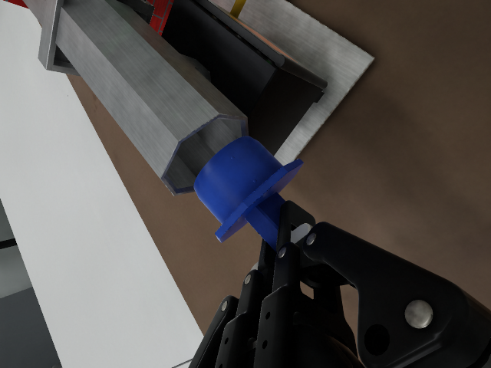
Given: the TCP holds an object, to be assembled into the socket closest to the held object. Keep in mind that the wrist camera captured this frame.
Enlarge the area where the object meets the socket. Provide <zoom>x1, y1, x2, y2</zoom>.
<zoom>140, 50, 320, 230</zoom>
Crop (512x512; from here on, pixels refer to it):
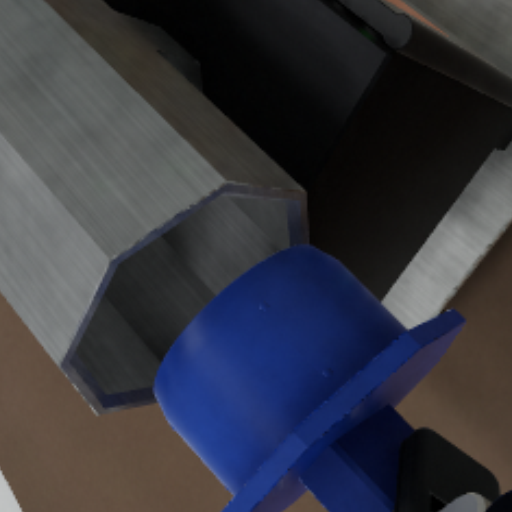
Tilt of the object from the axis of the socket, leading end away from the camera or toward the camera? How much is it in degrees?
9° toward
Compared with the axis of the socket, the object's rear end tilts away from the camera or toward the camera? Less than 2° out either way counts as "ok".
away
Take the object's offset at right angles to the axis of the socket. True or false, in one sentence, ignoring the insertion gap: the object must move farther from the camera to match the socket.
False, it must not move farther from the camera.
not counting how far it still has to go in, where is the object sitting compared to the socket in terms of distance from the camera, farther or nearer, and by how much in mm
farther, 8.2 mm
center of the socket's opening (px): (199, 307)
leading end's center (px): (238, 325)
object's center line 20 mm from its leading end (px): (302, 393)
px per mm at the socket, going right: 4.9
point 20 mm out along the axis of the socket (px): (260, 375)
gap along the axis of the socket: 4.8 mm
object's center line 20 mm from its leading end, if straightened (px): (299, 391)
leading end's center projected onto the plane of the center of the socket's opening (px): (224, 310)
